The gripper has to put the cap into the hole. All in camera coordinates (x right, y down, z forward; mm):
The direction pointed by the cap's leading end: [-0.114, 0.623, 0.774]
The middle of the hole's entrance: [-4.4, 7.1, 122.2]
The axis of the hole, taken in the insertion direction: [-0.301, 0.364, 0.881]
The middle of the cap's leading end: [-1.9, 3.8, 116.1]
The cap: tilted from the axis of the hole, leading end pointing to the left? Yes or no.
no

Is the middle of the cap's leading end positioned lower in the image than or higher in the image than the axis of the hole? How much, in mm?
higher, 0.6 mm

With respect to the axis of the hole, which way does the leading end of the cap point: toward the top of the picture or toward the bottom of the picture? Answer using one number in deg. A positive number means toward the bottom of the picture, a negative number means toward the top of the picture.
16

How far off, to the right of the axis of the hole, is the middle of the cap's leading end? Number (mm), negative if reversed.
0.3
